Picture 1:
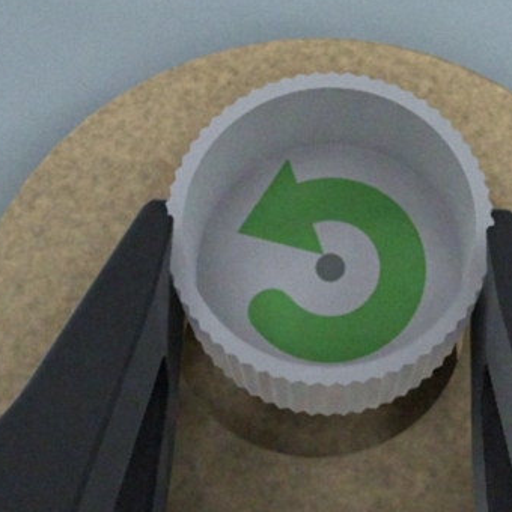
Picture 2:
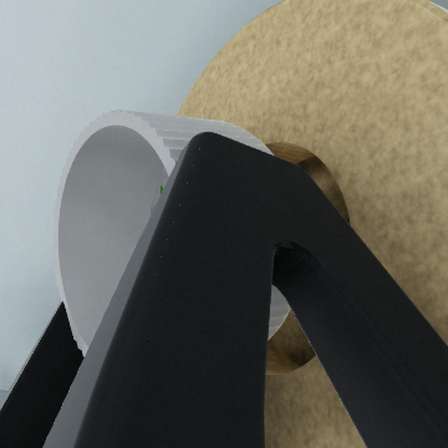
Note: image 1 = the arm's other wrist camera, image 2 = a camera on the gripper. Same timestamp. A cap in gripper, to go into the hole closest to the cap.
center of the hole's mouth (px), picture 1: [319, 315]
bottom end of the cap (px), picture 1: [330, 272]
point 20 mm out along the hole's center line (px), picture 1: [318, 228]
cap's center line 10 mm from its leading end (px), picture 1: [330, 243]
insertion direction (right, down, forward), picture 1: [-0.05, 0.57, 0.82]
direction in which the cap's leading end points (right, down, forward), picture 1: [-0.05, 0.42, 0.91]
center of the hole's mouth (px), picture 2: [264, 253]
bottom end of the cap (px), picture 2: [219, 236]
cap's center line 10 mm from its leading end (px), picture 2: [159, 241]
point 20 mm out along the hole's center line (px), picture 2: [140, 240]
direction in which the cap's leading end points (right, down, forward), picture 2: [0.80, 0.03, 0.60]
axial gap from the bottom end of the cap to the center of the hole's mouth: 8.2 mm
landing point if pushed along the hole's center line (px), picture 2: [266, 242]
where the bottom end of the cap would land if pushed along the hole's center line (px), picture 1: [330, 306]
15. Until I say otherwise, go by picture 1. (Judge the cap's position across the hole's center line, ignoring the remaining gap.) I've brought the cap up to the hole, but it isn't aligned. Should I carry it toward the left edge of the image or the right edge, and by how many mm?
The left edge, 1.2 mm
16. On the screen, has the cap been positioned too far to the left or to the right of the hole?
It has been positioned too far to the right.
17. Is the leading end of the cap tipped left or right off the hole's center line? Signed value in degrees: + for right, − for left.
0
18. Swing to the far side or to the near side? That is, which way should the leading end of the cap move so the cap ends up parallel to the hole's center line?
near side
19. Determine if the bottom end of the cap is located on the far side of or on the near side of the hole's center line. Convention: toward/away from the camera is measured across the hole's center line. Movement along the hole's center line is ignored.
far side
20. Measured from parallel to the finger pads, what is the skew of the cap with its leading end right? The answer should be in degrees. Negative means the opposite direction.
0
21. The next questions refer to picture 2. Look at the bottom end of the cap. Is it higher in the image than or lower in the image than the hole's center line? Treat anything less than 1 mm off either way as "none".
higher
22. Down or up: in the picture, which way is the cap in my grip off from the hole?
up
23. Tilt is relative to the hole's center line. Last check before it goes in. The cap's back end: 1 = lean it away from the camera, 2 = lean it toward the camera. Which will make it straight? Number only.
1
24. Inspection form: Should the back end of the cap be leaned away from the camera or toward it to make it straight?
The back end should be leaned 6° away from the camera.
